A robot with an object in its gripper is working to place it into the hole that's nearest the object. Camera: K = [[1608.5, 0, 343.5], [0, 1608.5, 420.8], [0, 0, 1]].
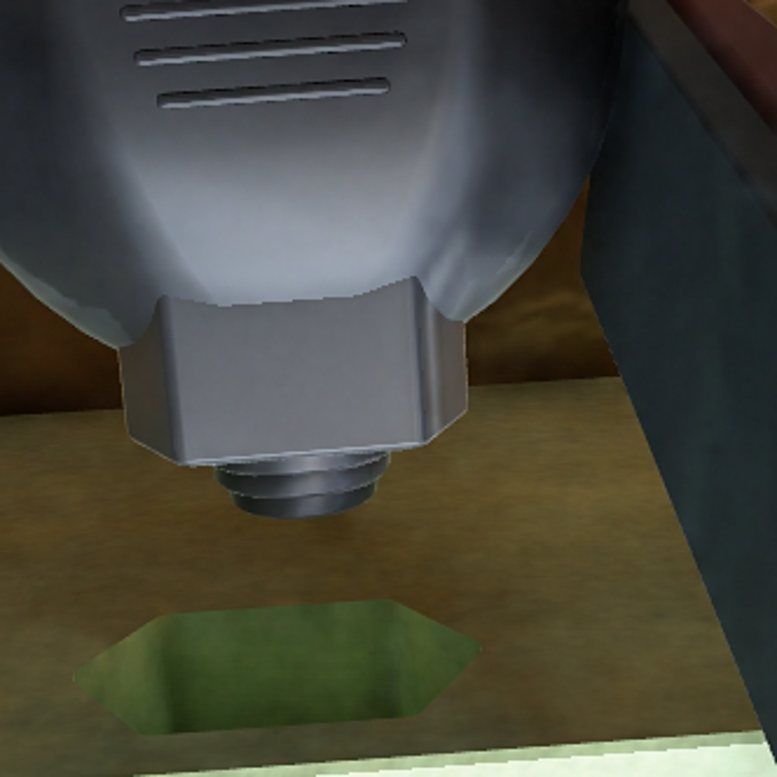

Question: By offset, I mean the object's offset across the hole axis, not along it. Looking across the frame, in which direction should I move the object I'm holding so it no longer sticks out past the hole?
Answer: To the left.
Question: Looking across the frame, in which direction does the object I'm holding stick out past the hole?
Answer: To the right.
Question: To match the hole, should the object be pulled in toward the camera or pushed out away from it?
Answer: Pulled in
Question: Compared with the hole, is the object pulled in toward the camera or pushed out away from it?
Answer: Pushed out
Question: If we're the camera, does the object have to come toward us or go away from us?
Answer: toward us
